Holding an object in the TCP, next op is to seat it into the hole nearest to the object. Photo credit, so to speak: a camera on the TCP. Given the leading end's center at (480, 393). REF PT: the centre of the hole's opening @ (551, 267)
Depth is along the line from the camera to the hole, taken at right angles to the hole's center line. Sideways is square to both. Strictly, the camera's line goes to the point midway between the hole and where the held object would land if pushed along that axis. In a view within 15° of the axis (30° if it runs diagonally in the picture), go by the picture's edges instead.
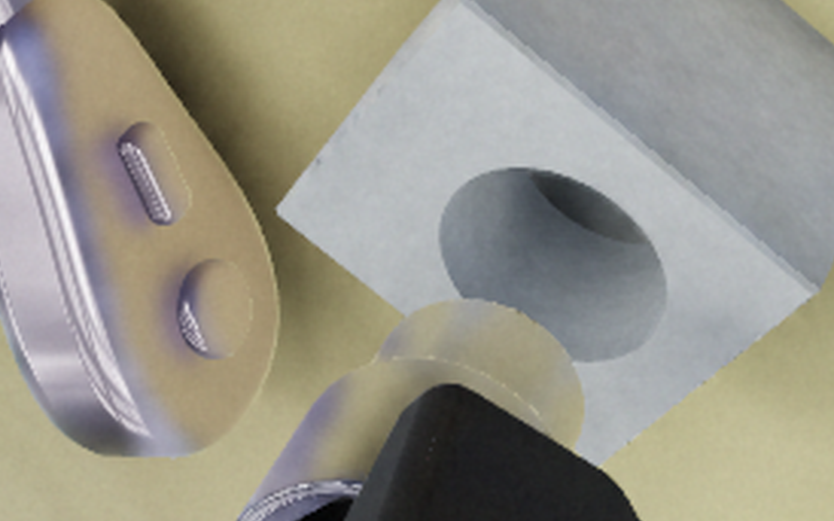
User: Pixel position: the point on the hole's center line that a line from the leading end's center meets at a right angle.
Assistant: (448, 439)
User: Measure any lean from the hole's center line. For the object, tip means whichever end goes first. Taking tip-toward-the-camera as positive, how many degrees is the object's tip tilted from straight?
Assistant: -14.8 degrees
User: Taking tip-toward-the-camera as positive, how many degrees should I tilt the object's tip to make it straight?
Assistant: 14.8 degrees
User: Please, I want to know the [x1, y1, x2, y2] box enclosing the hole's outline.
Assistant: [439, 167, 666, 362]
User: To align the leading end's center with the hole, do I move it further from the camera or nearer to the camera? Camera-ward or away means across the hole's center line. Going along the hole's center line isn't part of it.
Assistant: Further
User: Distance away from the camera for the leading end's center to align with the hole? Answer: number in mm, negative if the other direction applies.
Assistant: +6
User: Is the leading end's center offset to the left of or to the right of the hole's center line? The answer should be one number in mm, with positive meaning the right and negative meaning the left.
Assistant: 0
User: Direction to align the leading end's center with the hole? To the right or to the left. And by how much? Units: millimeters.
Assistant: 0 mm
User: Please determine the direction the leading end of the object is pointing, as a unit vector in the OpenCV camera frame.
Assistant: [0.22, -0.46, 0.86]
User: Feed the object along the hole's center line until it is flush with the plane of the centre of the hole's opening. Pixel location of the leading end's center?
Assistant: (583, 220)
